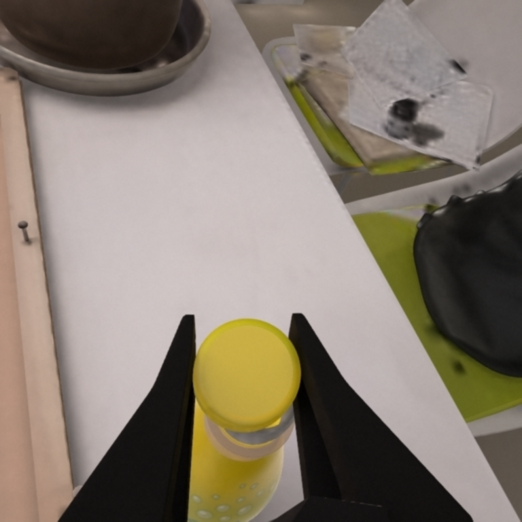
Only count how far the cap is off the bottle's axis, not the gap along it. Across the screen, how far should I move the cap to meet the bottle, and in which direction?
8.4 mm to the right

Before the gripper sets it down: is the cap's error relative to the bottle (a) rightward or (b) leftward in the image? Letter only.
b

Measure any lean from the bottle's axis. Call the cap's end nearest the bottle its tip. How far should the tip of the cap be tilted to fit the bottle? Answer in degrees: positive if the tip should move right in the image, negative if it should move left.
-7.9°

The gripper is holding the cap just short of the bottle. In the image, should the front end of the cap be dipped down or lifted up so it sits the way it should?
down
